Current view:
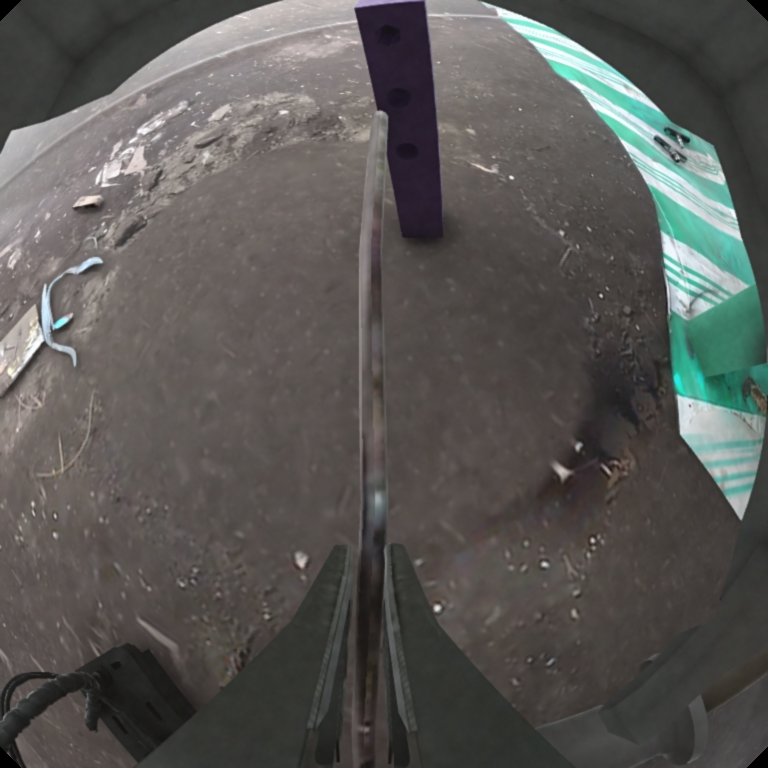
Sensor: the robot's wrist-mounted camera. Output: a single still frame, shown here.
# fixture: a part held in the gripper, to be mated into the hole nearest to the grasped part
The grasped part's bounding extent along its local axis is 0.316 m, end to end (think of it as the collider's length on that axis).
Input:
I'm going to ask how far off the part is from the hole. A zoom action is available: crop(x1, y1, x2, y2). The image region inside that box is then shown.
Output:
crop(320, 70, 420, 170)
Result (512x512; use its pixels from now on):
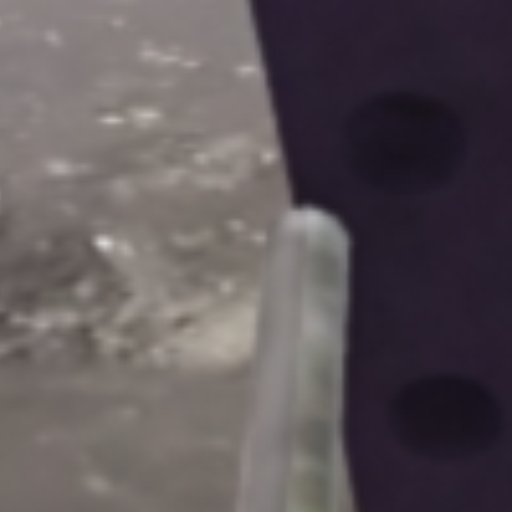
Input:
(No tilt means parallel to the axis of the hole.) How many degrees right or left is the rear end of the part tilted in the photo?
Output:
4.3° right.
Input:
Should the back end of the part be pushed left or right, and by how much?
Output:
Left, 4.3°
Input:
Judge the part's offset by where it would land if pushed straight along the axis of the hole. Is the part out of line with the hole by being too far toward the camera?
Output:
Yes
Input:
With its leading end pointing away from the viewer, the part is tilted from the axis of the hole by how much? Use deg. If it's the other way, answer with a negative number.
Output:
-5.2
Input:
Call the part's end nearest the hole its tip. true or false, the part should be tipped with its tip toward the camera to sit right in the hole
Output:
false
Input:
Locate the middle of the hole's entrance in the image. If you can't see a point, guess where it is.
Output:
(403, 144)
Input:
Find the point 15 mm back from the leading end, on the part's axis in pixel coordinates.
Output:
(302, 326)
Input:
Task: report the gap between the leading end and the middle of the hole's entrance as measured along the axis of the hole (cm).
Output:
2.39 cm
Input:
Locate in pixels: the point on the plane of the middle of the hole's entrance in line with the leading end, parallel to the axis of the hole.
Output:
(329, 121)
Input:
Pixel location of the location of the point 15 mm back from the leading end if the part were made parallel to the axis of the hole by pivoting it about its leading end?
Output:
(290, 313)
